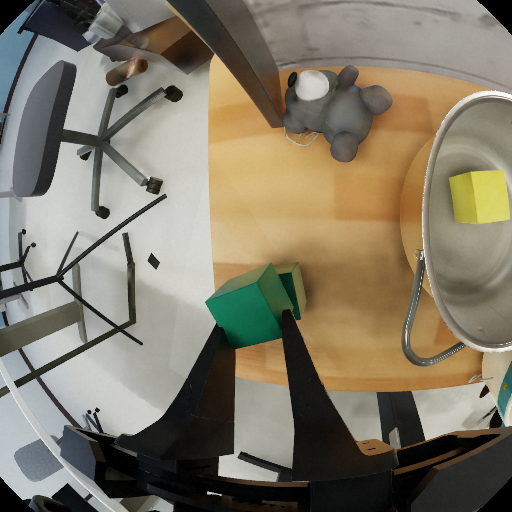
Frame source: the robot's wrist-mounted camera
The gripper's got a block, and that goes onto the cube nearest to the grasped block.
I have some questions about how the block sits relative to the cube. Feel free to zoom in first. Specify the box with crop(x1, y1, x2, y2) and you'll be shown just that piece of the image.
crop(190, 220, 320, 350)
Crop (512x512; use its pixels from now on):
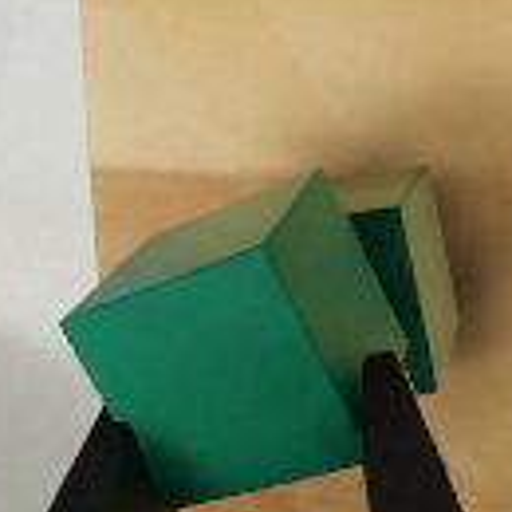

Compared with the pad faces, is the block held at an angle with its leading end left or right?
right

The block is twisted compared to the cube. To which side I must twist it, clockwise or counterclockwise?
Clockwise

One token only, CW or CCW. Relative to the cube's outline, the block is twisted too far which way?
CCW

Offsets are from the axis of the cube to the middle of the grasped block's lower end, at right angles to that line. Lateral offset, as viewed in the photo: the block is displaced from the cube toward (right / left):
Left

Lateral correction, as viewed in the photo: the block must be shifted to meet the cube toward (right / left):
Right

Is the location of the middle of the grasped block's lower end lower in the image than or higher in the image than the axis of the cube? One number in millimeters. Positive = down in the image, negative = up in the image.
-4.9

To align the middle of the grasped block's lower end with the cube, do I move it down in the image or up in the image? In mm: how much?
down, 4.9 mm

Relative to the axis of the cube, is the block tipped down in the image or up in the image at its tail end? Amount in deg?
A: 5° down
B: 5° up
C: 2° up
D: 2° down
A

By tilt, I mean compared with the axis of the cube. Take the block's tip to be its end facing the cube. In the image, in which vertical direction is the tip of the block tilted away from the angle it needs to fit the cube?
Up

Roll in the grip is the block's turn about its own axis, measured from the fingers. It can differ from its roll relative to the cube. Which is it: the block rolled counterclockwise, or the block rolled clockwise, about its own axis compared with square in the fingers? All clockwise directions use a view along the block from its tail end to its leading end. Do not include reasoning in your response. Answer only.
counterclockwise
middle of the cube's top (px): [323, 316]
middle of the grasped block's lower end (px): [276, 290]
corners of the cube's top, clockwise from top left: [209, 235], [400, 205], [438, 396], [254, 413]
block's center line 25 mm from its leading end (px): [221, 377]
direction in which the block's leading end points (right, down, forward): [0.28, -0.27, 0.92]
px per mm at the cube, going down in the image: 6.3
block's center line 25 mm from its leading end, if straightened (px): [214, 358]
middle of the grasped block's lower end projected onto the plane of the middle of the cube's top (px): [285, 281]
